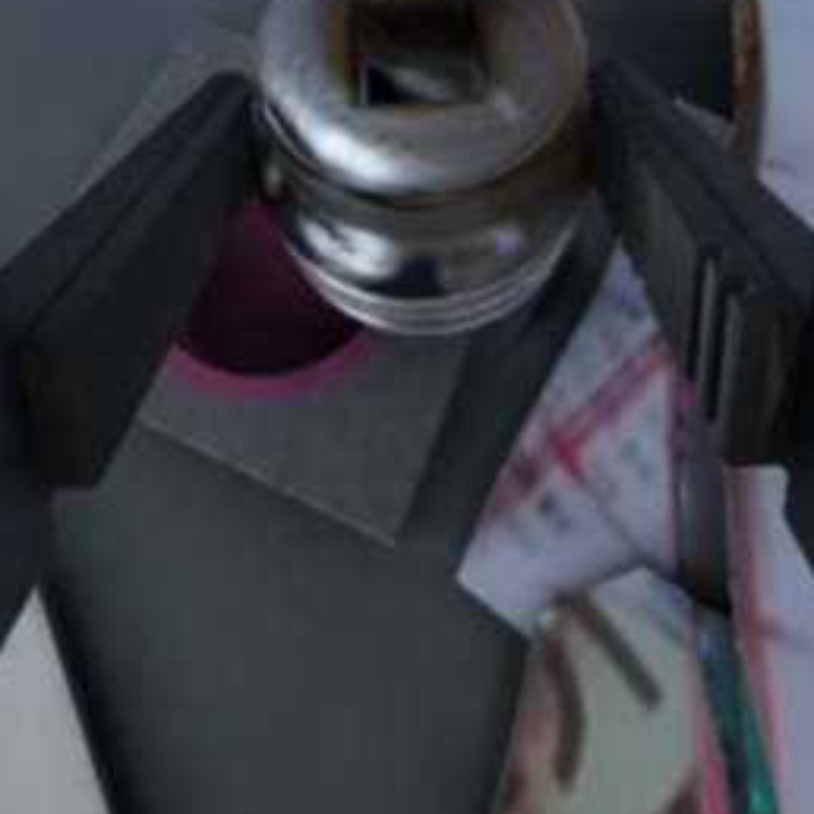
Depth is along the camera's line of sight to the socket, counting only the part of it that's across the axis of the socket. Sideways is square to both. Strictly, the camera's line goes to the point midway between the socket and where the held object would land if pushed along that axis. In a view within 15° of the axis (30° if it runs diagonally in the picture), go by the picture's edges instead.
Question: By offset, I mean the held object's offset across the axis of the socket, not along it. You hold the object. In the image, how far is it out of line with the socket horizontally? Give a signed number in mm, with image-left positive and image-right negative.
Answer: -25.9 mm
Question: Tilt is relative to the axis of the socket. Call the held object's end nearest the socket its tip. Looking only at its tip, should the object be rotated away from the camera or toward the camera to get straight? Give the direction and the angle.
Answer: Away from the camera, 4°
